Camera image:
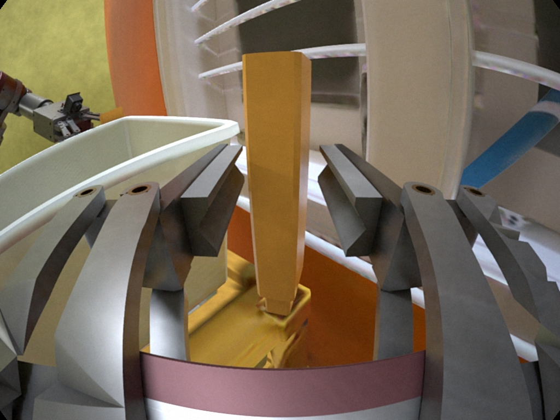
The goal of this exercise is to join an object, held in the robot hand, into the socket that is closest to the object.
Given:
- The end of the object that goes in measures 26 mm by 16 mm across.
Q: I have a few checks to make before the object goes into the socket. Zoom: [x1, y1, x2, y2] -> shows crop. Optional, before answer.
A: [180, 170, 400, 390]
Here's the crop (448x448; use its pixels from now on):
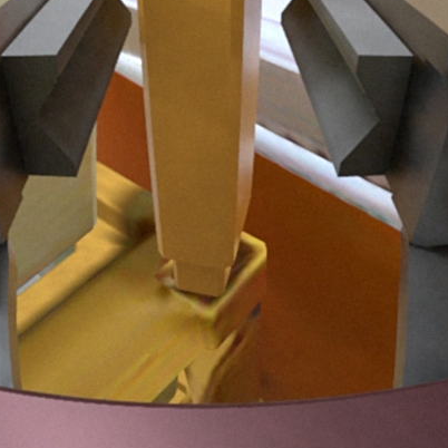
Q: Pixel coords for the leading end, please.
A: (207, 262)
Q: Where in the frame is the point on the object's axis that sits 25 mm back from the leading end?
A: (207, 210)
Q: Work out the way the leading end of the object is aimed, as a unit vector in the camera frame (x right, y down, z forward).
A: [0.01, 0.87, 0.49]
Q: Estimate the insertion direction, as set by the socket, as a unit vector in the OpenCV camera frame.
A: [0.09, 0.86, 0.51]
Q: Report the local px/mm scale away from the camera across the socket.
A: 2.2
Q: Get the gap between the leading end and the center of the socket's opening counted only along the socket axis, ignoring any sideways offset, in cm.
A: 0.63
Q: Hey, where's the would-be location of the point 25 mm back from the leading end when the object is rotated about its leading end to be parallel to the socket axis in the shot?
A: (200, 211)
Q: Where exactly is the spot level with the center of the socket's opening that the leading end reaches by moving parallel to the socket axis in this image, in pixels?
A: (208, 273)
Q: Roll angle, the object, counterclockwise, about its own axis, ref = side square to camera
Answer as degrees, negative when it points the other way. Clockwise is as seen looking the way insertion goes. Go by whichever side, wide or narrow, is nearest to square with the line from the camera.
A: -14
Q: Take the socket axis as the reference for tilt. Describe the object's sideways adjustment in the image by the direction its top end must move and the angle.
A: Left, 5°
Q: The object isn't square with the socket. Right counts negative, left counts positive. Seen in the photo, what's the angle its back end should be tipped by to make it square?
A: 5°
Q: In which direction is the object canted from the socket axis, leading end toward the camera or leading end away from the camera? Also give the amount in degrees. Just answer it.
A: 1 deg toward
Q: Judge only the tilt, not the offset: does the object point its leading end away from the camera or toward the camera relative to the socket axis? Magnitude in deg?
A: 1 deg toward
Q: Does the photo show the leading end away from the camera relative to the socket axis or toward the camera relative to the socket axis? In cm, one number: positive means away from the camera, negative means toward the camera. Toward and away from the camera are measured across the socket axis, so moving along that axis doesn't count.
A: -0.50
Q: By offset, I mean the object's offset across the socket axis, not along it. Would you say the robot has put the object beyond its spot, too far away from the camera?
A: No
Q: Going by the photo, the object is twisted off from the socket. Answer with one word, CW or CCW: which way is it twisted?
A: CCW
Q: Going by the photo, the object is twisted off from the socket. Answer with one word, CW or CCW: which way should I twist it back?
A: CW
